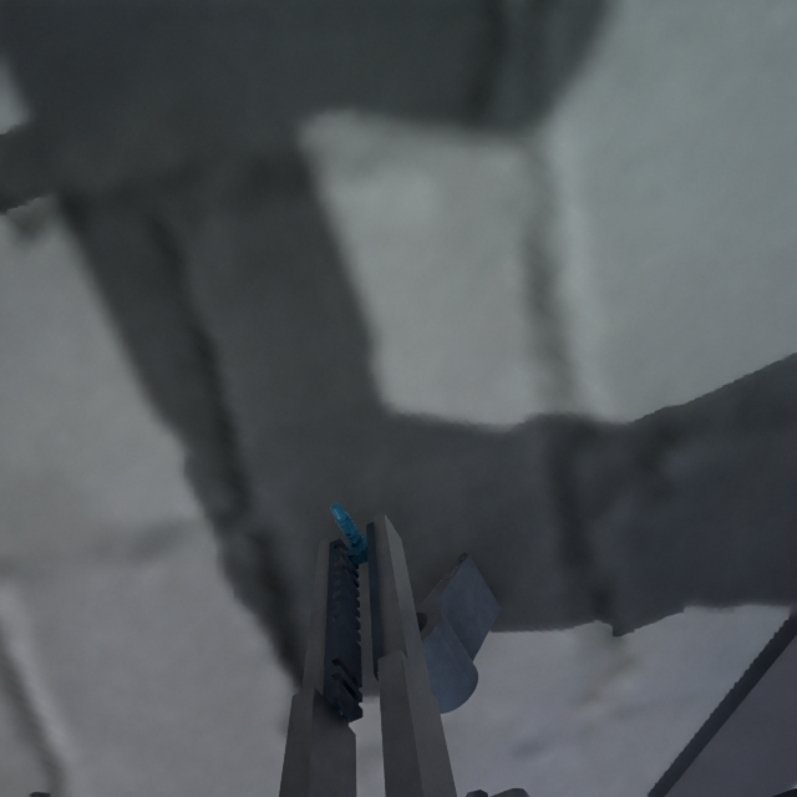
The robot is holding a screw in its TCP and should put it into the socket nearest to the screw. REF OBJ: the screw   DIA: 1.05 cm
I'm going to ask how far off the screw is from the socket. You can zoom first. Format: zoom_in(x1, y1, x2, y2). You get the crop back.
zoom_in(270, 510, 470, 710)
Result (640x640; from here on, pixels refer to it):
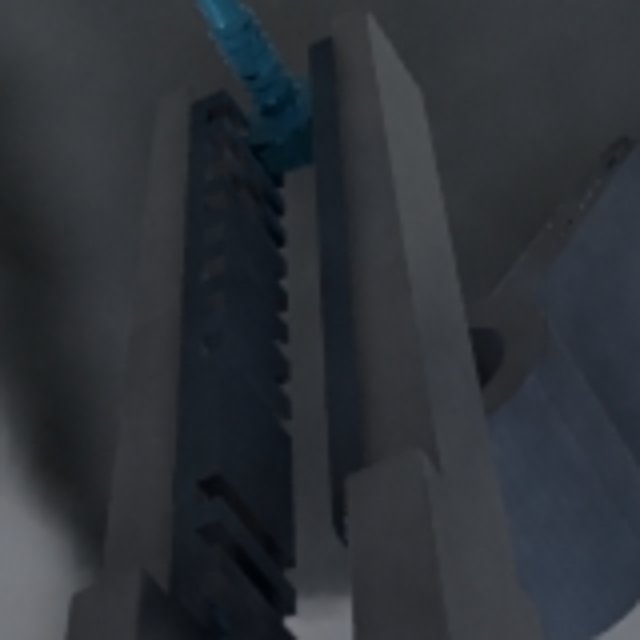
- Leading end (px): [308, 147]
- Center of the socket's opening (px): [454, 369]
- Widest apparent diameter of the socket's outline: 117 px
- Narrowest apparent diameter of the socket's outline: 62 px
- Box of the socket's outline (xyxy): [404, 326, 505, 415]
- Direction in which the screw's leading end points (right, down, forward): [0.48, 0.85, 0.22]
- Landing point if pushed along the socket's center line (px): [435, 347]
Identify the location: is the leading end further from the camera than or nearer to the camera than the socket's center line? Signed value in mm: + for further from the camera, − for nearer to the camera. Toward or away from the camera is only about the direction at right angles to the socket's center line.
5.4
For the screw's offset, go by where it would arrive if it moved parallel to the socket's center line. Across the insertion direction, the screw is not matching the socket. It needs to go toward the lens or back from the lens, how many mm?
Toward the lens, 5.4 mm.
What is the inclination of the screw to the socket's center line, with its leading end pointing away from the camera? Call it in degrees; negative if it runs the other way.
1
